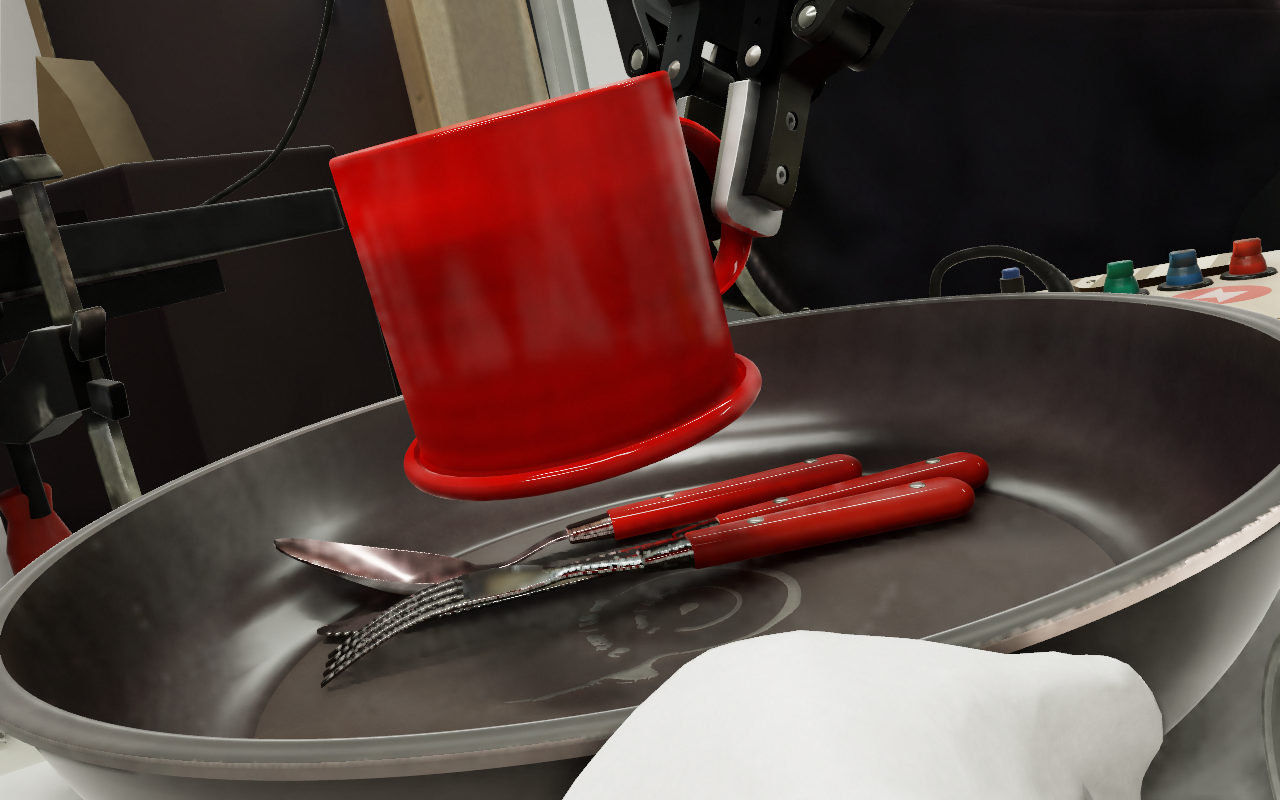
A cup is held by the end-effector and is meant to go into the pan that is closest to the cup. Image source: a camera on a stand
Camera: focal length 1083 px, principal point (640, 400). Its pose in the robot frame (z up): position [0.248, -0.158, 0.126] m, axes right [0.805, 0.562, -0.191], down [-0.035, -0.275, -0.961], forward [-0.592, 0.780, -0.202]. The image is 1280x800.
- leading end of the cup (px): (586, 426)
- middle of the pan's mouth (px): (638, 431)
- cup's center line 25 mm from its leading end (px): (560, 333)
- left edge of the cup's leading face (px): (413, 473)
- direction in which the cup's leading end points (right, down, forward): [0.25, 0.93, 0.29]
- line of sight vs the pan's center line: 77°
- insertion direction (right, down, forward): [0.19, 0.96, 0.20]
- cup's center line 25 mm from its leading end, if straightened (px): (566, 330)
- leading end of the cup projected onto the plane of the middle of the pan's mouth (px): (590, 446)
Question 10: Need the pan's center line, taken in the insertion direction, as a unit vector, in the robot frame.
[0.00, 0.00, -1.00]
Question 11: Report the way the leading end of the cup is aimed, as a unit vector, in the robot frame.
[0.00, 0.11, -0.99]
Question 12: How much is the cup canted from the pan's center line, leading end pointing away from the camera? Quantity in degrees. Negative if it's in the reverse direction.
5
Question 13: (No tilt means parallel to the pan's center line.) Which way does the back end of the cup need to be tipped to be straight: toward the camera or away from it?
The back end needs to be tipped away from the camera.
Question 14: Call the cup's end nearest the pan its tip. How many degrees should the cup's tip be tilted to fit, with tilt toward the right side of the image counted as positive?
-4°
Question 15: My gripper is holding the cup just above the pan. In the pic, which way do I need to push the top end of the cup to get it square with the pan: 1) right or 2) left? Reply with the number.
1
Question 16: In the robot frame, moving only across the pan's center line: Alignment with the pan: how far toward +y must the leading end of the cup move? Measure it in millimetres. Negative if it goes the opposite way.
12.9
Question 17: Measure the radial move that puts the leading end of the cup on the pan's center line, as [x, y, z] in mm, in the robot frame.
[6.0, 12.9, 0.0]
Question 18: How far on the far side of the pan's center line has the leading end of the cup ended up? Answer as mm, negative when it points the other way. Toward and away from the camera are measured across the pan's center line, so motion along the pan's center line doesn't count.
-6.2
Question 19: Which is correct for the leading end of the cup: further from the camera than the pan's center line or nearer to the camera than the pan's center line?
nearer
